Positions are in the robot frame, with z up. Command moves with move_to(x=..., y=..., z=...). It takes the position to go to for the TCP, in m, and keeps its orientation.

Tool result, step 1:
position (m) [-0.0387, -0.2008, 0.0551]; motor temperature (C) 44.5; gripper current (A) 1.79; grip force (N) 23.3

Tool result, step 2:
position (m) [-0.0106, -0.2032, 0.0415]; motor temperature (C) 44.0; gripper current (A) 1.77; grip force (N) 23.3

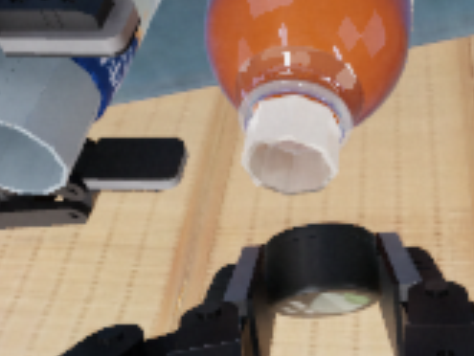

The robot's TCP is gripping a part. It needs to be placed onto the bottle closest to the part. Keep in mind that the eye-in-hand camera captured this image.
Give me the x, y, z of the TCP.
[-0.0106, -0.2032, 0.0415]
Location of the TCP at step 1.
[-0.0387, -0.2008, 0.0551]
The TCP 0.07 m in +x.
move_to(x=0.0594, y=-0.2032, z=0.0415)
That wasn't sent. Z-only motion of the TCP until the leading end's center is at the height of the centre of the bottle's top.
move_to(x=-0.0106, y=-0.2032, z=0.0303)
